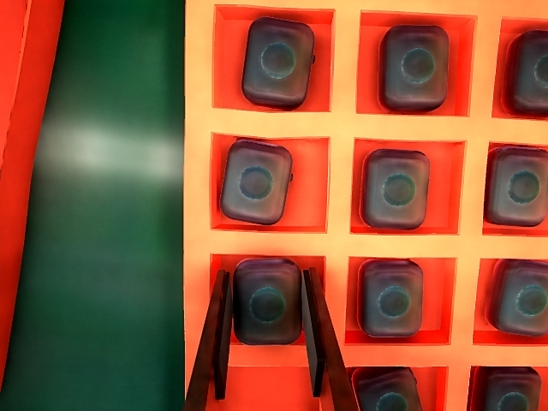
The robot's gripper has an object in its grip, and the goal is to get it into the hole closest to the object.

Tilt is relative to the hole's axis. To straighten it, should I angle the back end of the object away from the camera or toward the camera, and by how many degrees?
Away from the camera, 4 degrees
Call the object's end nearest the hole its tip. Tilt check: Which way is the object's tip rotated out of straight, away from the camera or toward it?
The tip is rotated 4° away from the camera.
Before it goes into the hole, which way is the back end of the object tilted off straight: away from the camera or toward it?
The back end is tilted 4° toward the camera.
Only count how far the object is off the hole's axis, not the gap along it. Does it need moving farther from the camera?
Yes.
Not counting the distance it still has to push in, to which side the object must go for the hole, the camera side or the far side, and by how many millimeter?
To the far side, 2 mm.
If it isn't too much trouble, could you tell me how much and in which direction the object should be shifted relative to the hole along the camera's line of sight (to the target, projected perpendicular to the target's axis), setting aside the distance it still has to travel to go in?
2 mm away from the camera
